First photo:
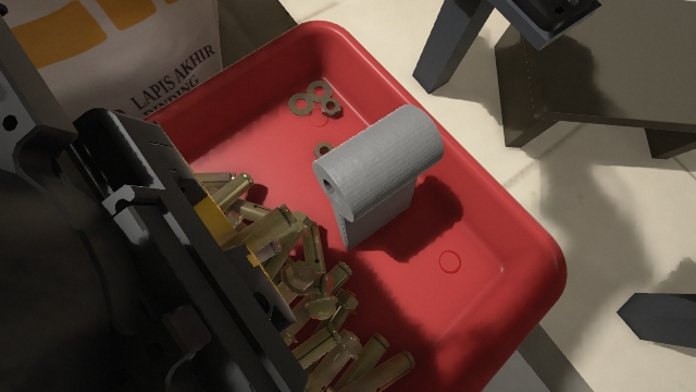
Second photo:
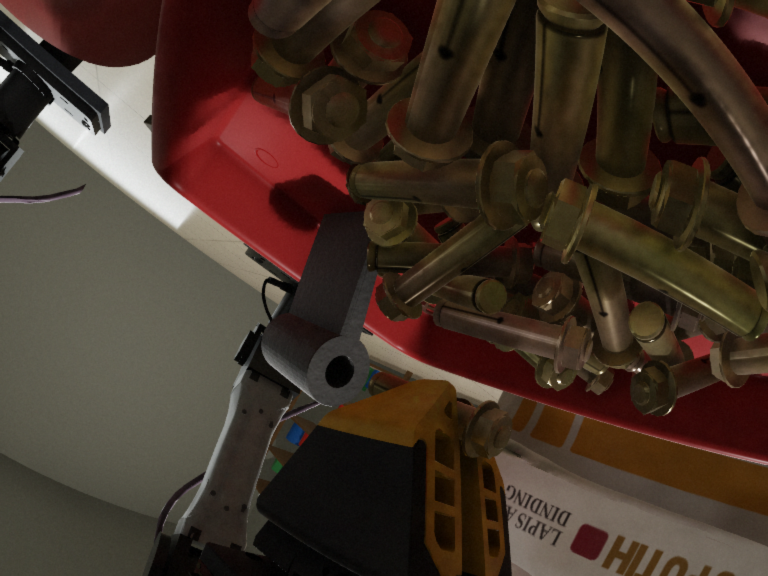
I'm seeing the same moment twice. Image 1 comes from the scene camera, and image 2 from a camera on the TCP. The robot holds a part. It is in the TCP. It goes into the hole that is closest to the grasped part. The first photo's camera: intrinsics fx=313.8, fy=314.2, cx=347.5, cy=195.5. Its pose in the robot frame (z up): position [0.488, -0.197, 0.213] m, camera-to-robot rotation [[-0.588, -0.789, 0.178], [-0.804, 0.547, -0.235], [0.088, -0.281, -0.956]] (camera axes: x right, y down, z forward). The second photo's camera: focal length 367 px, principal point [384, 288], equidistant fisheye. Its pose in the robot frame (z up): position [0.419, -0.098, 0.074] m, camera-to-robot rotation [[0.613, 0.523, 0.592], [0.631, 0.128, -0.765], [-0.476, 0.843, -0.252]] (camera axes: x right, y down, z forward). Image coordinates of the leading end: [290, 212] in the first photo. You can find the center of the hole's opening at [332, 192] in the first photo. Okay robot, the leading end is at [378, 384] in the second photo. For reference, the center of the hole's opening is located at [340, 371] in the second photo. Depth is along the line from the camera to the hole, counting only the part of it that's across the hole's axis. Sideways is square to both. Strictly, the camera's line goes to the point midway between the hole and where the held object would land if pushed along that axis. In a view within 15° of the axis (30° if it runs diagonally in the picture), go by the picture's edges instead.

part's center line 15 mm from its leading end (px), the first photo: [262, 231]
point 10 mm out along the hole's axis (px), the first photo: [314, 204]
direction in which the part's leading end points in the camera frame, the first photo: [0.80, -0.57, 0.21]
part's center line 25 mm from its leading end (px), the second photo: [421, 404]
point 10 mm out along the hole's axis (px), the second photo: [353, 379]
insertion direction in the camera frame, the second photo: [-0.63, -0.13, 0.77]
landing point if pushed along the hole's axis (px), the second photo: [349, 369]
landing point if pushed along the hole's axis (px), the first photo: [327, 188]
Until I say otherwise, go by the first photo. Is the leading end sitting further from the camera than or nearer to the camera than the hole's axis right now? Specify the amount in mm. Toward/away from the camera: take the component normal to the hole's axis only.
3.9 mm further
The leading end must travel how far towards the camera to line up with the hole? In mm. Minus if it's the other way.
3.9
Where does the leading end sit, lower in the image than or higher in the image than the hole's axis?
higher
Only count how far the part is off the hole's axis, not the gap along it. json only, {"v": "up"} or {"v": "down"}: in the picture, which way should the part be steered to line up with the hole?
{"v": "down"}
